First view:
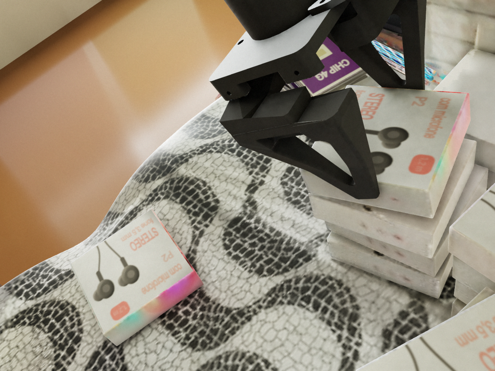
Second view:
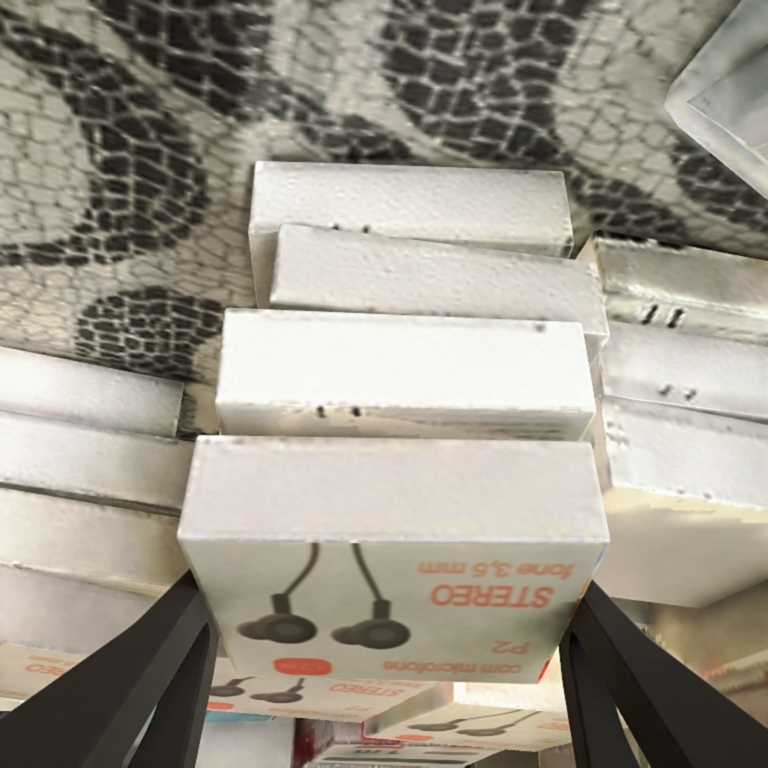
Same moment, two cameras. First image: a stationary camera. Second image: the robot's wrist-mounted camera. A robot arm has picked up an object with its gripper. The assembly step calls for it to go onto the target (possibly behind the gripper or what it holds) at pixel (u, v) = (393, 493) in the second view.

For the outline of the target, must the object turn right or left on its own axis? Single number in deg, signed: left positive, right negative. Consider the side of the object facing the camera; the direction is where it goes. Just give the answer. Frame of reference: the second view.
-3

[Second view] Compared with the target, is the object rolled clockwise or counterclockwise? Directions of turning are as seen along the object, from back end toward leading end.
Counterclockwise

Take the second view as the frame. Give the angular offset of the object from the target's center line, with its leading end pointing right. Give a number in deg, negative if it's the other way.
1

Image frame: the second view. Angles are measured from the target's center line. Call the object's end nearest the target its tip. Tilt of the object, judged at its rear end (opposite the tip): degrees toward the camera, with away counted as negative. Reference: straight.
6°

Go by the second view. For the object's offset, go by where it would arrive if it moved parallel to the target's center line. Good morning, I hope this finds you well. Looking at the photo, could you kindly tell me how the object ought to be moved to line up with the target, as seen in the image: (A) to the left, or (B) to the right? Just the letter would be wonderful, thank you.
B

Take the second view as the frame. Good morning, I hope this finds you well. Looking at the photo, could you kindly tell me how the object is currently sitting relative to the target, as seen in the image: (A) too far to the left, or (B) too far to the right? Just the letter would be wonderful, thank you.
A
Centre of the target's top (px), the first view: (391, 167)
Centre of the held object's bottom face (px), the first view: (388, 157)
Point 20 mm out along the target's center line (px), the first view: (389, 144)
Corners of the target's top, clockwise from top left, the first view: (358, 115), (476, 140), (432, 233), (308, 194)
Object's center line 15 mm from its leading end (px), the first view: (384, 140)
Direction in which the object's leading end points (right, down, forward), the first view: [0.34, 0.64, 0.69]
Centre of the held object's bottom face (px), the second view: (390, 528)
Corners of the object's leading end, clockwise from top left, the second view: (194, 429), (591, 438), (532, 600), (246, 593)
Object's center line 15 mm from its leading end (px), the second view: (389, 591)
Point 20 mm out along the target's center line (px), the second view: (393, 577)
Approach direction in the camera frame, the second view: [0.00, -0.84, 0.54]
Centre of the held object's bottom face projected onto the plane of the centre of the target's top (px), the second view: (390, 491)
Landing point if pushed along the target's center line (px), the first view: (389, 167)
